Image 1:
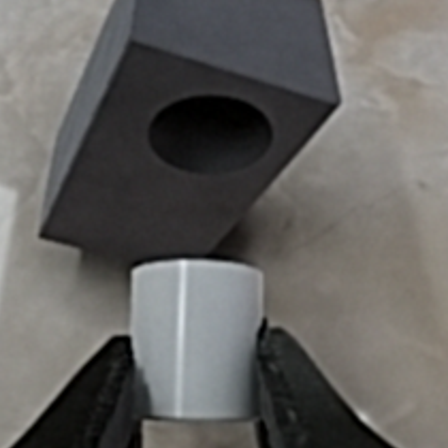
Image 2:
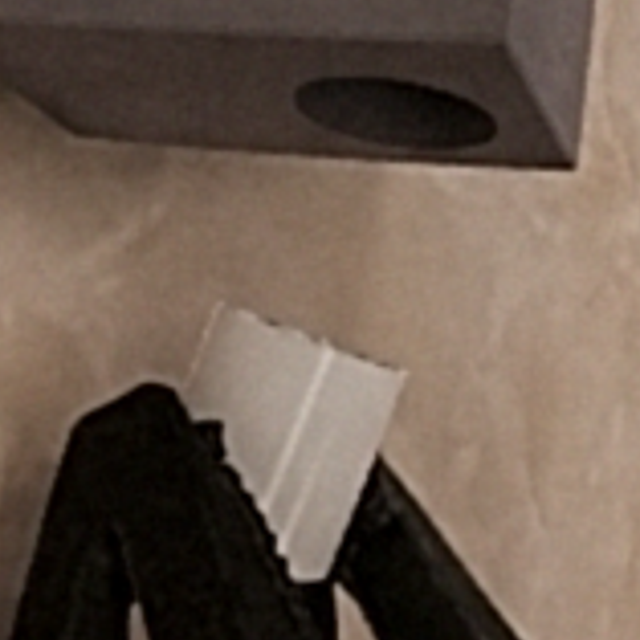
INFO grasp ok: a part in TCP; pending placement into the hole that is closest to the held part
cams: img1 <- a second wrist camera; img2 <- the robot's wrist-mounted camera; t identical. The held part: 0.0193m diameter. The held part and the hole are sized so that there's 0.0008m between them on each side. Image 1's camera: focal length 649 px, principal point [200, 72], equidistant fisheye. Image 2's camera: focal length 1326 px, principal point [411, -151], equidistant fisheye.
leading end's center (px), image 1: [197, 275]
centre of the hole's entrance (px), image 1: [210, 137]
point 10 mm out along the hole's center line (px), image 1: [210, 187]
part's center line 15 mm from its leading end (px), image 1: [195, 374]
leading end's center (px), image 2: [311, 338]
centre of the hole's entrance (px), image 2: [395, 115]
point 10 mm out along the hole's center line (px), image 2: [379, 210]
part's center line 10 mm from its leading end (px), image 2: [274, 433]
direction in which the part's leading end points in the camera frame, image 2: [0.34, -0.88, 0.34]
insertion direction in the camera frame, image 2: [0.15, -0.85, 0.50]
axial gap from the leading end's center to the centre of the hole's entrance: 23.5 mm
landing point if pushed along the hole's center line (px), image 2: [352, 113]
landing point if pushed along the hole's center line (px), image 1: [199, 152]

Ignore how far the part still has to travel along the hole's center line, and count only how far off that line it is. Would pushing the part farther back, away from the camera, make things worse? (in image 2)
Yes

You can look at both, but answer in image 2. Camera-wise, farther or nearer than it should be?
Farther

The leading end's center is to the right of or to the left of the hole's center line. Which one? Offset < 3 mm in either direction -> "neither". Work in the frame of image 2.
left

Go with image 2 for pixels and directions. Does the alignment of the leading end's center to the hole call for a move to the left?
no

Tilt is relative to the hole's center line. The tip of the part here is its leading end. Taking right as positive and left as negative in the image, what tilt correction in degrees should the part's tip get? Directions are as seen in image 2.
-11°

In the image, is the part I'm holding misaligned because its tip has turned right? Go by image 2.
Yes

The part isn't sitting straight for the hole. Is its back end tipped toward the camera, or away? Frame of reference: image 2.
Away
